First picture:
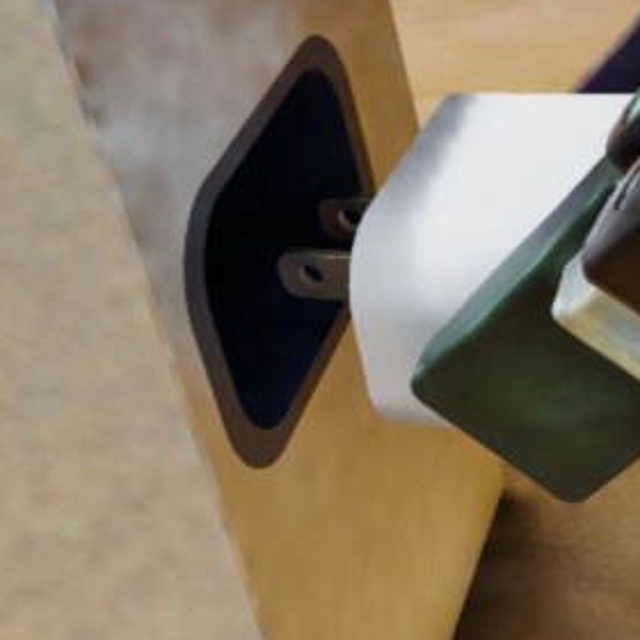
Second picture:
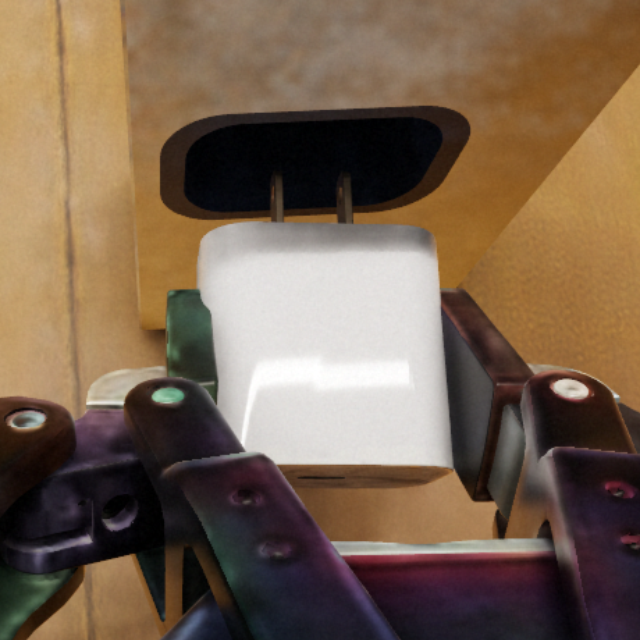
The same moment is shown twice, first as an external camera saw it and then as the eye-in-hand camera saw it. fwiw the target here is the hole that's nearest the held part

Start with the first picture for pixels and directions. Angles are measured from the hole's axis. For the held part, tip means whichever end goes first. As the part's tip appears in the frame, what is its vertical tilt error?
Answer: Tip tilted up
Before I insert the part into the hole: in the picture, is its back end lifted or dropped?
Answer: Dropped
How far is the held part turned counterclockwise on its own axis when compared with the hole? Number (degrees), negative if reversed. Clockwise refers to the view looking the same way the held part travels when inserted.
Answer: -1
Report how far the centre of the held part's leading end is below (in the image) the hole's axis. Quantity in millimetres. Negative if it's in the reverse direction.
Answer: 0
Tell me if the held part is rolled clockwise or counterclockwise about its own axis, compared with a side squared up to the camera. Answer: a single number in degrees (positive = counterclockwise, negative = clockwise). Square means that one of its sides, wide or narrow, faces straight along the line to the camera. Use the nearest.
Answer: 34
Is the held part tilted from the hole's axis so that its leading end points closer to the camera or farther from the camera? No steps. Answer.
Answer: Farther
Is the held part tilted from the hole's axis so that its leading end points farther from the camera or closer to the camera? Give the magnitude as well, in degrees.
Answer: Farther, 2 degrees
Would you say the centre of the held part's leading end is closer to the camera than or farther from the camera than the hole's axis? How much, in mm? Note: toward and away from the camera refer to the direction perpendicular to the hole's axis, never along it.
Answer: 0 mm
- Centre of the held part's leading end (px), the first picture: x=302, y=242
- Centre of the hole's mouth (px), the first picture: x=293, y=240
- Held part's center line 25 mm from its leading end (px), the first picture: x=496, y=254
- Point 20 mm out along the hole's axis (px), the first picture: x=448, y=239
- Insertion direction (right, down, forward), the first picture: [-0.89, 0.04, 0.46]
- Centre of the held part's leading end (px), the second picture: x=309, y=174
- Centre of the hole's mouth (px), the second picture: x=308, y=168
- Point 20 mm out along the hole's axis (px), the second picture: x=320, y=266
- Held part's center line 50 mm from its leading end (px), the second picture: x=319, y=435
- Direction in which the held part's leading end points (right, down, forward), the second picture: [0.00, -0.97, 0.24]
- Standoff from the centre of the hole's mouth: 1 mm
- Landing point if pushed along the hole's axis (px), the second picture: x=308, y=169
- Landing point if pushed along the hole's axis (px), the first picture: x=294, y=242
